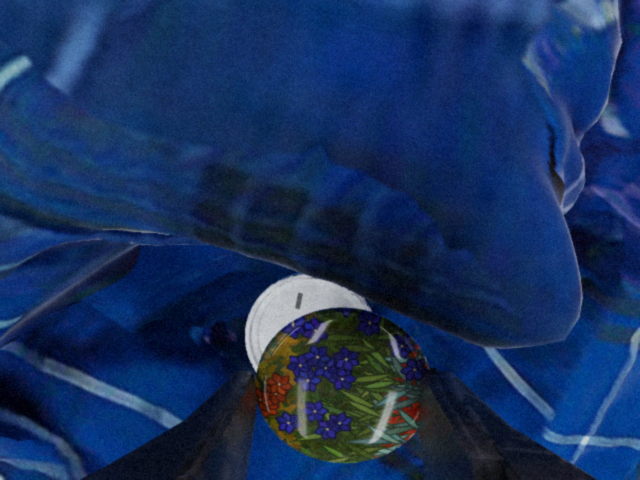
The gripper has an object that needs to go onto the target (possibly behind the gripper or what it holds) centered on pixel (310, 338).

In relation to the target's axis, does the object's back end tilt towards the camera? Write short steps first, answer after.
Leading end at (343, 385)
10 mm back along its center line: (342, 409)
If it were straight, that would be at (342, 402)
The difference has a component of 7.3 px away from the camera
At about 4.08 px/mm, that's 7.3 / 4.08 = 1.8 mm
Its back end leans asin(1.8 / 10) = 10° that way, so its leading end points towards the camera
=> no
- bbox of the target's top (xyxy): [244, 273, 377, 401]
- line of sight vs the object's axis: 33°
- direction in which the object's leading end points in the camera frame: [0.04, -0.32, 0.95]
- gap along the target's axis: 37.0 mm
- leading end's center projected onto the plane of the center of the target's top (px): (344, 339)
